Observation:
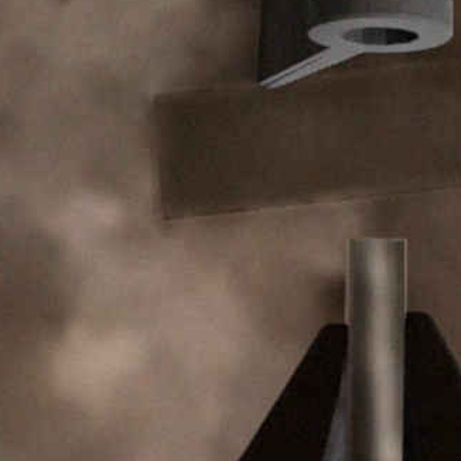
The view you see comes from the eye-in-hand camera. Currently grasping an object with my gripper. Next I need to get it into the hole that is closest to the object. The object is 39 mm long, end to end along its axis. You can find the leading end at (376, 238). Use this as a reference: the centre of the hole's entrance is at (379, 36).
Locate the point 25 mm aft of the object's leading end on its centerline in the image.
(375, 447)

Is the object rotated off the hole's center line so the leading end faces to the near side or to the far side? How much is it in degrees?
Near side, 1.7 degrees

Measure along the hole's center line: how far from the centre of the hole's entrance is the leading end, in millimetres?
28.0 mm

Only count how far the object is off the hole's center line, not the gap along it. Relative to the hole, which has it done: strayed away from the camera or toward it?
toward

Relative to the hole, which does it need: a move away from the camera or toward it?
away

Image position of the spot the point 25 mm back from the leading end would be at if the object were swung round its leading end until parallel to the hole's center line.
(374, 448)
